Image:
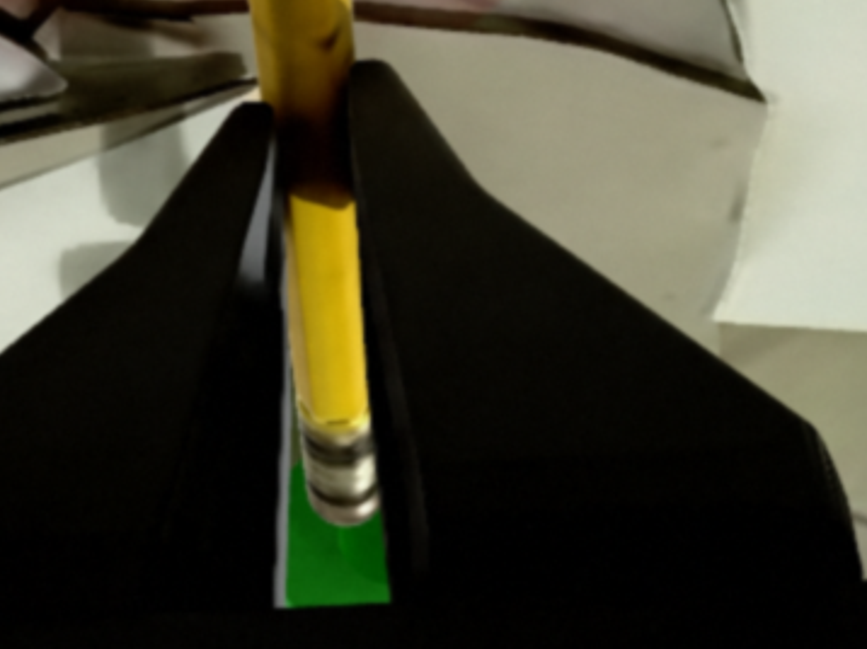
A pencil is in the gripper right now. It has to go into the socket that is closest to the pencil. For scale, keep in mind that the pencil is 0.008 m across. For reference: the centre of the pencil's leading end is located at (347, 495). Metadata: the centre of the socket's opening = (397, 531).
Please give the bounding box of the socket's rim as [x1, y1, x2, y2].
[338, 479, 457, 585]
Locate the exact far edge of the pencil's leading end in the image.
(344, 461)
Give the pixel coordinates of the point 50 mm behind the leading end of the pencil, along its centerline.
(316, 183)
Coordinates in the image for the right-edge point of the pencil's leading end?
(385, 491)
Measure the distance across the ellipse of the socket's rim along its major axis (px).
120 px
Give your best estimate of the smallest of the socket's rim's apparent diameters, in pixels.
106 px
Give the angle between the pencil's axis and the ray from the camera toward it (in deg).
31°
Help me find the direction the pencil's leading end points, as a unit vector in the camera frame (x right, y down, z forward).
[0.06, 0.65, 0.76]
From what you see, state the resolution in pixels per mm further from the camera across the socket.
8.5
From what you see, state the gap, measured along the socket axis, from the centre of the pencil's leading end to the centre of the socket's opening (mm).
9 mm
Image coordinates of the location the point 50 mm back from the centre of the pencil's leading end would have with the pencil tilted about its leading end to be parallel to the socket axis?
(315, 191)
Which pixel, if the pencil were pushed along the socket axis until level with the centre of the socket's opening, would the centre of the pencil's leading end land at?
(351, 539)
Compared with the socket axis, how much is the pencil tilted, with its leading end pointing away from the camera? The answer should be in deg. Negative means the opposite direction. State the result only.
-1
